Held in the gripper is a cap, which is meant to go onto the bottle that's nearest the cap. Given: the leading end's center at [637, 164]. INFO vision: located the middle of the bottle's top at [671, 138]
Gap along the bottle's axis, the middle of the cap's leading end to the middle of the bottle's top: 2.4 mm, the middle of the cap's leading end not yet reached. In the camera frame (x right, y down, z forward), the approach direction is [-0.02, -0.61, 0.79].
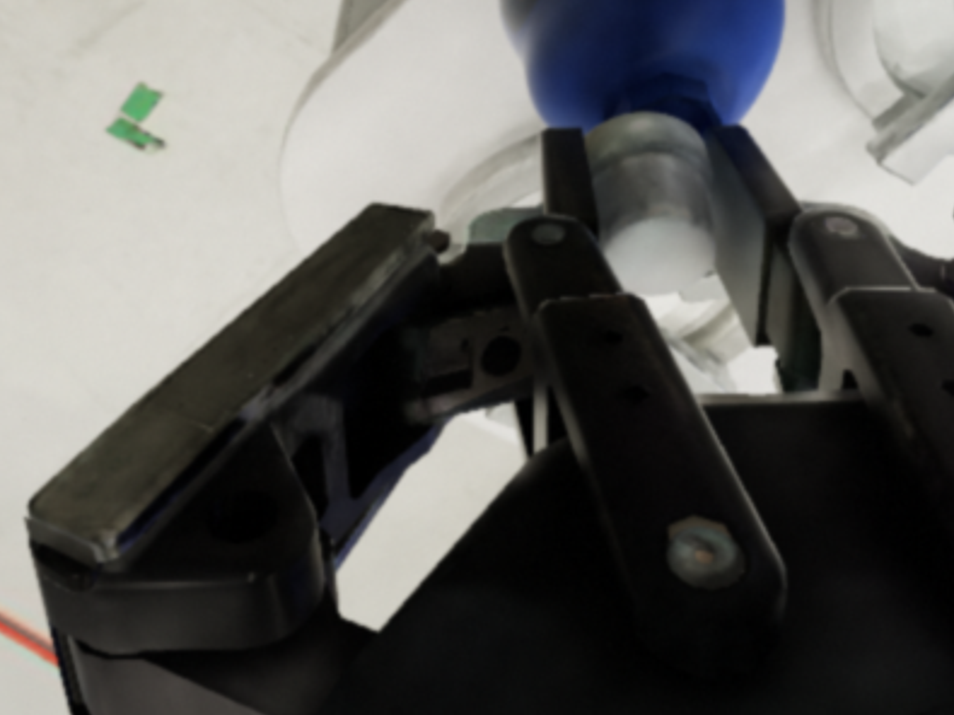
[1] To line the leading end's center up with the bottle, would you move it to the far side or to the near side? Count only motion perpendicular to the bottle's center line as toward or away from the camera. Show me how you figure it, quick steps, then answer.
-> Leading end at [637, 164], bottle at [671, 138]
Gap along the axis ≈ 2.4 mm
Pushed straight on, it lands at [635, 155]
Its miss has a component of 8.8 px to the far side
Scale that way ≈ 4.23 px/mm
Offset = 8.8 / 4.23 = 2.1 mm
Answer: Near side

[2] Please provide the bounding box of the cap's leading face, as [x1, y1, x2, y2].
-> [569, 110, 706, 214]

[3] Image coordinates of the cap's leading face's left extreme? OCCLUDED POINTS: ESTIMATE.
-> [570, 180]

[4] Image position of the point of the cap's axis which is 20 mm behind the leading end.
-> [655, 243]

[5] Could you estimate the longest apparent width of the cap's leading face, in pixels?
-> 139 px

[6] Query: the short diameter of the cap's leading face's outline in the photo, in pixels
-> 104 px

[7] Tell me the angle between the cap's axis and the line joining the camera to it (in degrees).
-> 41°

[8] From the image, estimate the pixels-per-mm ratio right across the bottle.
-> 5.7

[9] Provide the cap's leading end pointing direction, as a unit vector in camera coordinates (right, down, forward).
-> [-0.02, -0.60, 0.80]
